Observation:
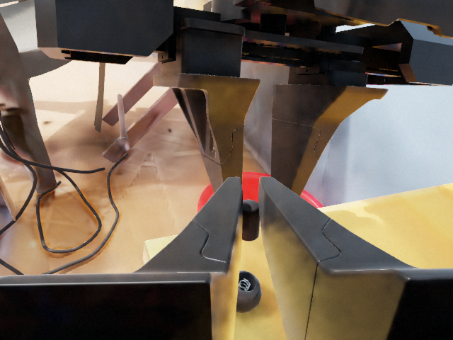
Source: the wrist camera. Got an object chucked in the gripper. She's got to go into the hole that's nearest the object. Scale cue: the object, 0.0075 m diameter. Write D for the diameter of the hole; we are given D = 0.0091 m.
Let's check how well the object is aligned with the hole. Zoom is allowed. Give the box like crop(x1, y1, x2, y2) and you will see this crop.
crop(180, 180, 340, 340)
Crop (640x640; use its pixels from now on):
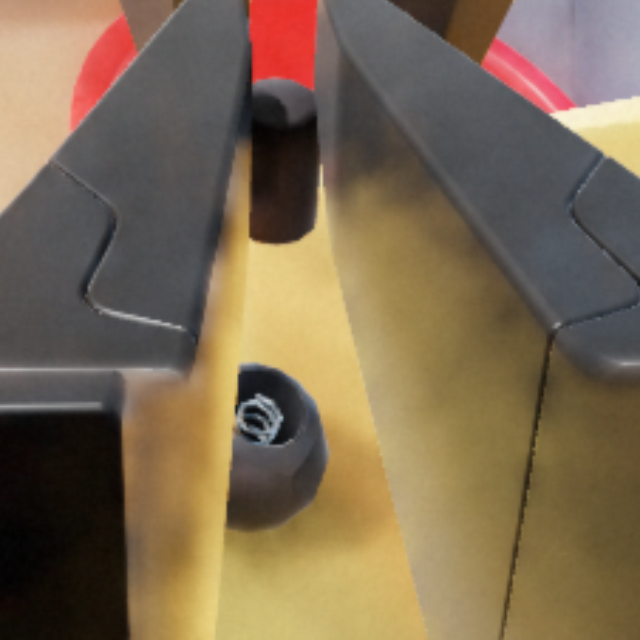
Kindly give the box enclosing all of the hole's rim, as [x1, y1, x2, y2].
[223, 371, 304, 444]
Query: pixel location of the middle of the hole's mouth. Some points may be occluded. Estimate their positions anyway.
[264, 407]
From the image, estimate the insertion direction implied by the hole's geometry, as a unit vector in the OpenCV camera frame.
[-0.20, 0.79, 0.58]
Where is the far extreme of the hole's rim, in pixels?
[275, 375]
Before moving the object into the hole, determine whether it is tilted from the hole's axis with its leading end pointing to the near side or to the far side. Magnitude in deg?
3.5° to the near side
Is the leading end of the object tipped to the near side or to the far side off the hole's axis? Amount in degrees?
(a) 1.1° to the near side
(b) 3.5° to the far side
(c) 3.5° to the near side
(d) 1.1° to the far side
c
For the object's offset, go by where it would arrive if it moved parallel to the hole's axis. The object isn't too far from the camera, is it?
No, it isn't.
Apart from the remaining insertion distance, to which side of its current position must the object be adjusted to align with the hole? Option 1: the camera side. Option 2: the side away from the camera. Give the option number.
2
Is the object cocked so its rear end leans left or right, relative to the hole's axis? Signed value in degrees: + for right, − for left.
-13.7
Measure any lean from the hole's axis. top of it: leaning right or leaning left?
left
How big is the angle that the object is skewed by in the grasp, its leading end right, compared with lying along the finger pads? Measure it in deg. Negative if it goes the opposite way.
0.0
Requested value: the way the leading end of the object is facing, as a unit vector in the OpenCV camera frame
[0.00, 0.88, 0.47]
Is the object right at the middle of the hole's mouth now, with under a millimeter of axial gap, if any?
no
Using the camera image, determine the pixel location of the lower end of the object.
[273, 219]
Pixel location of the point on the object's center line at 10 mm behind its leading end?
[277, 126]
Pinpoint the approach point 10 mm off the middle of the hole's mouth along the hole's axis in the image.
[286, 349]
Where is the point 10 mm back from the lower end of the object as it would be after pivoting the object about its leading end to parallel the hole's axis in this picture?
[302, 138]
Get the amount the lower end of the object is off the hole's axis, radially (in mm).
10.4
